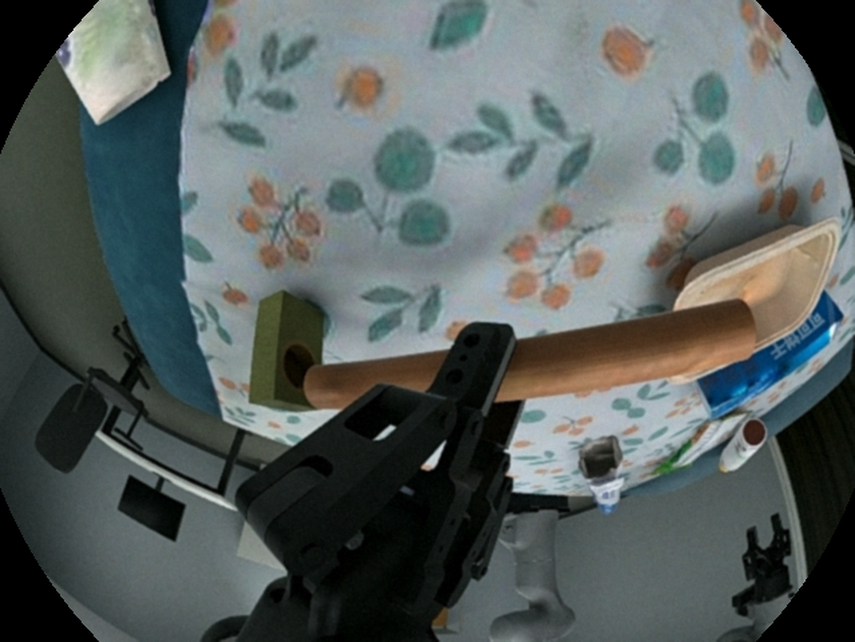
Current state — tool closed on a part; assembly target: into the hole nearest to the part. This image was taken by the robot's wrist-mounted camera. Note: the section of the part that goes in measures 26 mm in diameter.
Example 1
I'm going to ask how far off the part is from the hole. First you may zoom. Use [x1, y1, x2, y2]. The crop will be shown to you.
[260, 290, 490, 520]
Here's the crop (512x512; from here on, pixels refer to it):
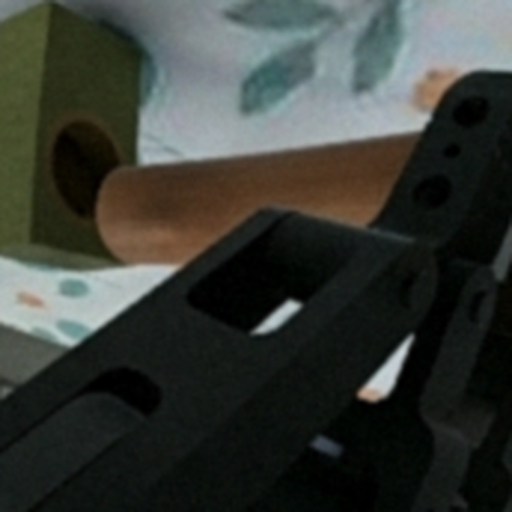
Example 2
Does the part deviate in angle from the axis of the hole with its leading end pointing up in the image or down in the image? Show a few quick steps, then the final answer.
Leading end at [127, 215]
50 mm back along its center line: [281, 204]
If it were straight, that would be at [287, 184]
The difference has a component of 16.9 px down in the image
At about 4.38 px/mm, that's 16.9 / 4.38 = 3.9 mm
Its rear end leans asin(3.9 / 50) = 4° that way, so its leading end points up in the image
Answer: Up
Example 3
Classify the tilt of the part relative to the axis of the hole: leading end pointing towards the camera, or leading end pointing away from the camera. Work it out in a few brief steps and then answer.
If it were straight, the part would be seen about 48° from end-on
It's seen about 43° from end-on
Its rear end leans 48 - 43 = 5° towards the camera, so its leading end points away from the camera
Answer: Away
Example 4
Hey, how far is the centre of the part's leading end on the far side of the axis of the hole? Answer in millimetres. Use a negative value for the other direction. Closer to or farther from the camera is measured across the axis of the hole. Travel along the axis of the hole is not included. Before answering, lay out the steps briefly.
Leading end at [127, 215], hole at [88, 169]
Gap along the axis ≈ 18.5 mm
Pushed straight in, it lands at [81, 223]
Its miss has a component of 18.6 px towards the camera
Scale that way ≈ 2.41 px/mm
Offset = 18.6 / 2.41 = 7.7 mm
Answer: -7.7
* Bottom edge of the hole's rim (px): [99, 219]
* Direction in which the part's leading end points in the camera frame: [-0.89, 0.17, 0.43]
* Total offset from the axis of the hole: 16.4 mm
